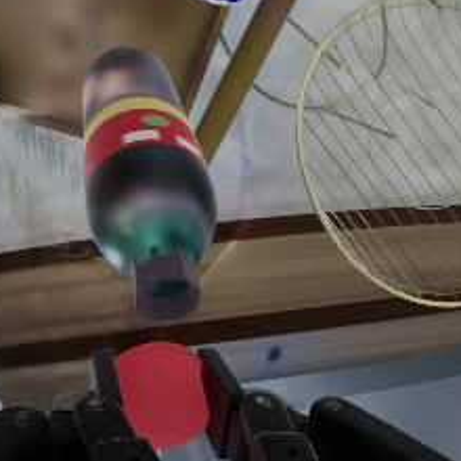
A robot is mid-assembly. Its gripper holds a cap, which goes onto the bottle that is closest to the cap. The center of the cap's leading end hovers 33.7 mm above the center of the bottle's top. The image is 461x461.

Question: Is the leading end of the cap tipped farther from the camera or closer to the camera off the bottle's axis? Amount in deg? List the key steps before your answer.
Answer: Leading end at [154, 375]
20 mm back along its center line: [162, 424]
If it were straight, that would be at [161, 426]
The difference has a component of 2.2 px closer to the camera
At about 1.56 px/mm, that's 2.2 / 1.56 = 1.4 mm
Its rear end leans asin(1.4 / 20) = 4° that way, so its leading end points farther from the camera
Answer: Farther, 4°
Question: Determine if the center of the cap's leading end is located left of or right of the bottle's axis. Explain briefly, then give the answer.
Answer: Leading end at [154, 375], bottle at [167, 300]
Gap along the axis ≈ 33.7 mm
Pushed straight on, it lands at [145, 302]
Its miss has a component of 22.3 px left
Scale that way ≈ 2.63 px/mm
Offset = 22.3 / 2.63 = 8.5 mm
Answer: Left
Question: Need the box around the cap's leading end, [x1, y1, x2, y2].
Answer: [105, 341, 202, 404]
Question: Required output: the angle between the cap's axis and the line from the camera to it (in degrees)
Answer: 51°
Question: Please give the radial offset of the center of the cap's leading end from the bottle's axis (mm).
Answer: 8.5 mm
